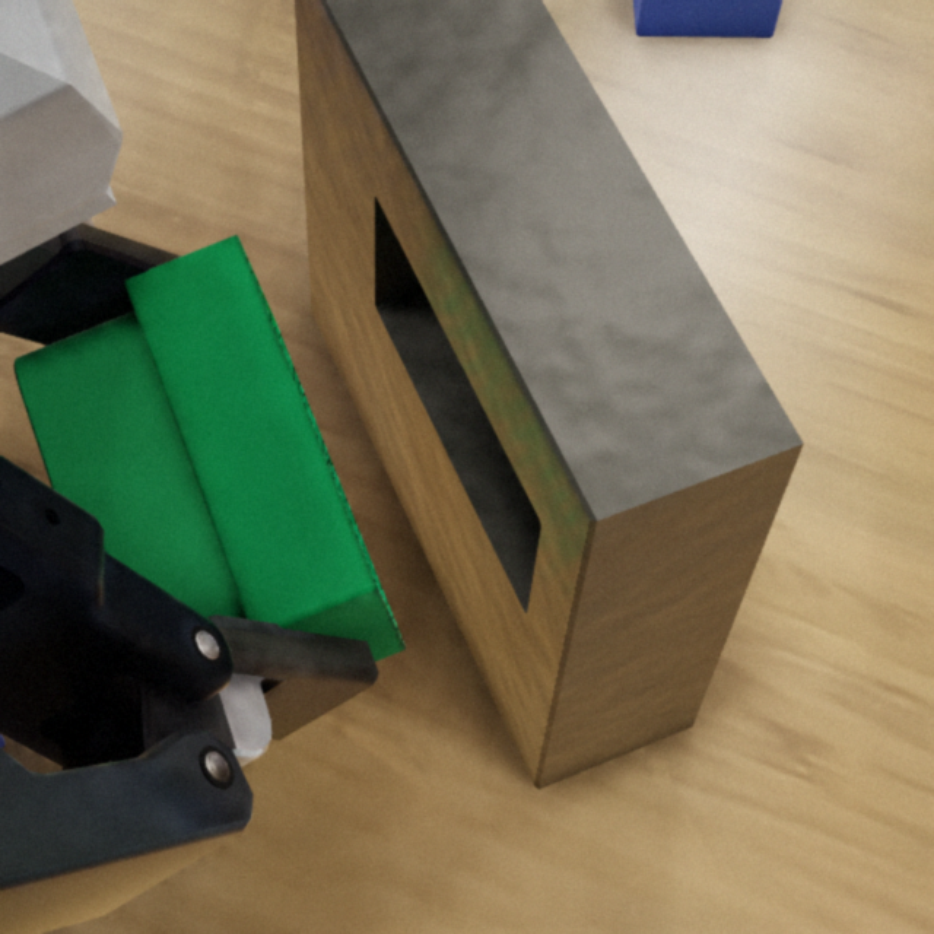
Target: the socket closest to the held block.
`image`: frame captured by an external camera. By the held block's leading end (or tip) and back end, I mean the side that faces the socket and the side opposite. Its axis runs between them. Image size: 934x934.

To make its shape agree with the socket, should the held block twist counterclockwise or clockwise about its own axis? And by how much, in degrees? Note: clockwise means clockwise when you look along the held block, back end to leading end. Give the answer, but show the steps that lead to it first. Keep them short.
Across its leading end, its midline runs from (257, 279) to (393, 620)
Matched to the socket, that would run from (259, 283) to (391, 616)
So it's rolled about 3° clockwise
=> counterclockwise, 3 deg
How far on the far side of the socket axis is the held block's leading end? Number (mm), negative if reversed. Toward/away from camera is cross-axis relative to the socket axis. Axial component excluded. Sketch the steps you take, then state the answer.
Leading end at (322, 442), socket at (450, 405)
Gap along the axis ≈ 21.7 mm
Pushed straight in, it lands at (450, 397)
Its miss has a component of 2.3 px toward the camera
Scale that way ≈ 1.45 px/mm
Offset = 2.3 / 1.45 = 1.6 mm
=> -1.6
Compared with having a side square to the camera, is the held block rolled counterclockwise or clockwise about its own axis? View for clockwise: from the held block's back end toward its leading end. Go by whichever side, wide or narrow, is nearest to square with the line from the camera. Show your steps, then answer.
Across its leading end, its midline runs from (257, 279) to (393, 620)
Square to the camera, that would run from (245, 254) to (398, 629)
So it's rolled about 25° counterclockwise
=> counterclockwise
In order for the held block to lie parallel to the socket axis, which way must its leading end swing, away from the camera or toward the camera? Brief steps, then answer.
If it were straight, the held block would be seen about 81° from end-on
It's seen about 91° from end-on
Its back end leans 91 - 81 = 10° away from the camera, so its leading end points toward the camera
=> away
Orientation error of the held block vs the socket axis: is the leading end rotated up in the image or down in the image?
up
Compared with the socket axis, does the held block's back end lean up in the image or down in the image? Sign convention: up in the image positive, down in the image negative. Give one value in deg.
-3
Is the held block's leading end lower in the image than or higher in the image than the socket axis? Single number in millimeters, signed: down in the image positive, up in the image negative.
-1.1
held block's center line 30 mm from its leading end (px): (142, 515)
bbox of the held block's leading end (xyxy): [236, 231, 407, 650]
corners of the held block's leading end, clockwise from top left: (236, 231), (276, 322), (407, 650), (377, 586)
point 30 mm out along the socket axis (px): (273, 467)
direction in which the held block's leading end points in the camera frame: [0.93, -0.38, 0.05]
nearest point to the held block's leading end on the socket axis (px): (323, 450)
